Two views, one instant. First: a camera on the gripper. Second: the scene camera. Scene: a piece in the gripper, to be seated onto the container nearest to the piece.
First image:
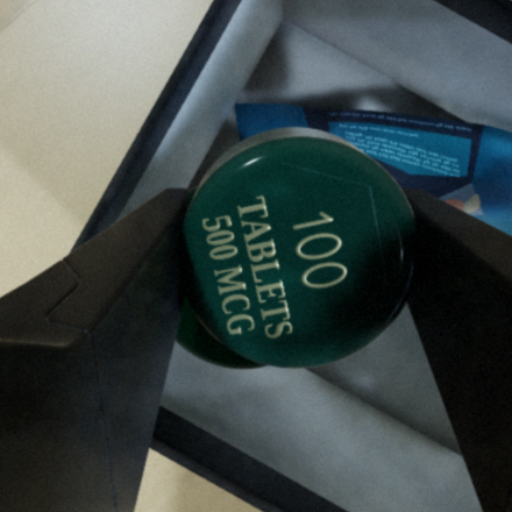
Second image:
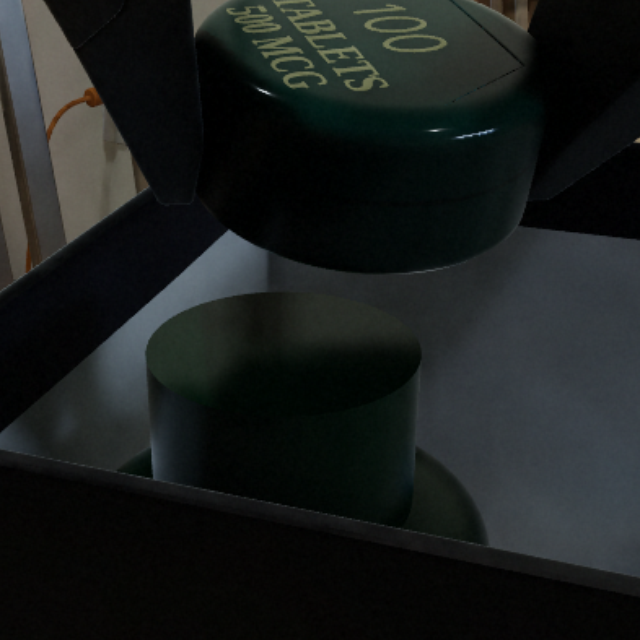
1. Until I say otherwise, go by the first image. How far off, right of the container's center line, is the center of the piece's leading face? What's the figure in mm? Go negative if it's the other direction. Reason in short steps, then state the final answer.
Leading end at (292, 228), container at (237, 292)
Gap along the axis ≈ 13.6 mm
Pushed straight on, it lands at (290, 222)
Its miss has a component of 53.0 px right
Scale that way ≈ 4.66 px/mm
Offset = 53.0 / 4.66 = 11.4 mm
So: +11.4
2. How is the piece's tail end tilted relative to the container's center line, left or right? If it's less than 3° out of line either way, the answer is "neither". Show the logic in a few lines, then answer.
Leading end at (292, 228)
10 mm back along its center line: (297, 245)
If it were straight, that would be at (294, 234)
The difference has a component of 2.4 px right
At about 5.72 px/mm, that's 2.4 / 5.72 = 0.4 mm
Its tail end leans asin(0.4 / 10) = 2° that way, so its leading end points left
So: neither
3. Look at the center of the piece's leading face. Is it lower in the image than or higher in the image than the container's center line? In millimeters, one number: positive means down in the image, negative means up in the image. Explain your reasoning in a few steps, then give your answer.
Leading end at (292, 228), container at (237, 292)
Gap along the axis ≈ 13.6 mm
Pushed straight on, it lands at (290, 222)
Its miss has a component of 69.1 px up in the image
Scale that way ≈ 4.66 px/mm
Offset = 69.1 / 4.66 = 14.8 mm
So: -14.8
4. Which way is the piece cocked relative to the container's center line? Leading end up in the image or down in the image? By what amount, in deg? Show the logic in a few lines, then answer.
Leading end at (292, 228)
10 mm back along its center line: (297, 245)
If it were straight, that would be at (294, 234)
The difference has a component of 11.1 px down in the image
At about 5.73 px/mm, that's 11.1 / 5.73 = 1.9 mm
Its tail end leans asin(1.9 / 10) = 11° that way, so its leading end points up in the image
So: up, 11°
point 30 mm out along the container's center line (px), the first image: (226, 329)
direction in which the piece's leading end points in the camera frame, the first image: [-0.06, -0.18, 0.98]
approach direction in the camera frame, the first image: [-0.02, 0.01, 1.00]
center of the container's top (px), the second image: (283, 348)
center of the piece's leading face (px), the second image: (358, 183)
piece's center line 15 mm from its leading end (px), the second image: (373, 64)
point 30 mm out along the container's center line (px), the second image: (283, 81)
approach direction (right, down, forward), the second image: [0.00, 0.86, 0.50]
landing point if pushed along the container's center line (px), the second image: (354, 288)
